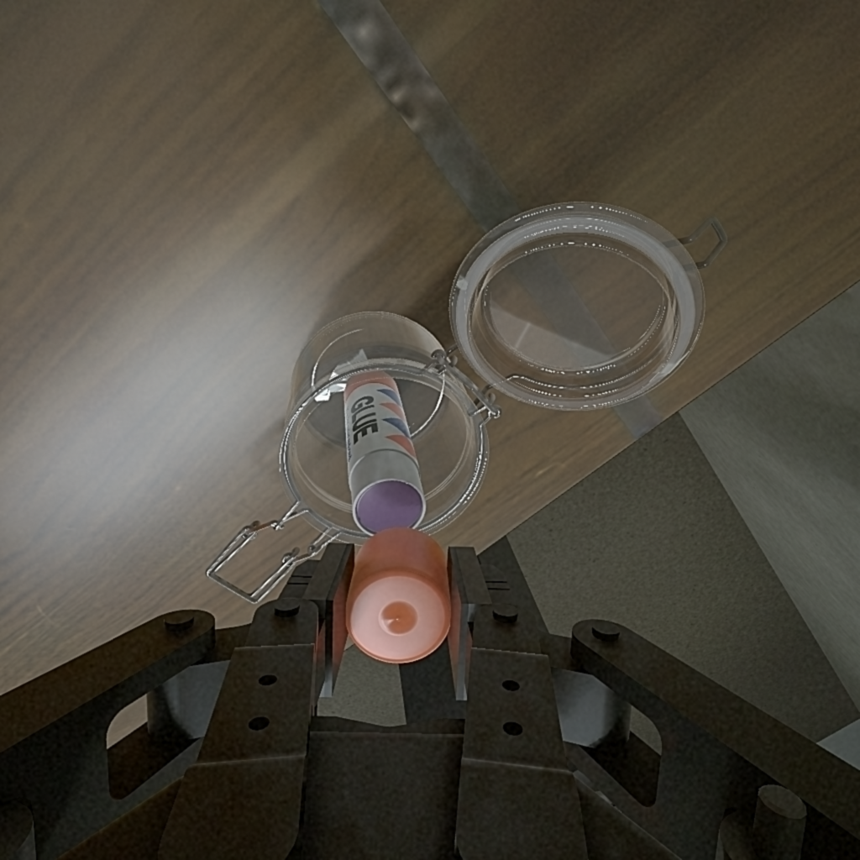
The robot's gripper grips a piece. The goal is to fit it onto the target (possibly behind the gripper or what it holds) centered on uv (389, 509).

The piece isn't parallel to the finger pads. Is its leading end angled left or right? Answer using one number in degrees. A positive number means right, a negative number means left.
0.0
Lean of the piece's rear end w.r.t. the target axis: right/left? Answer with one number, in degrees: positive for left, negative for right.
6.1
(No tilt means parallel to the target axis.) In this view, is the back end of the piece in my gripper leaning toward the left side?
Yes
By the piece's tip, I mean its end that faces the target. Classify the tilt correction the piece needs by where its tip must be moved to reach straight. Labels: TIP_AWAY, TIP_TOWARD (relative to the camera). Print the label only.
TIP_TOWARD
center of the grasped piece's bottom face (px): (401, 570)
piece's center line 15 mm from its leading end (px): (399, 597)
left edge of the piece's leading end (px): (354, 576)
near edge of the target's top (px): (384, 478)
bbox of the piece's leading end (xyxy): [354, 526, 447, 612]
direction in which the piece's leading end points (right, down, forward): [-0.02, -0.23, 0.97]
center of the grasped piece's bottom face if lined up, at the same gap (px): (399, 570)
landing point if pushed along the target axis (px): (390, 508)
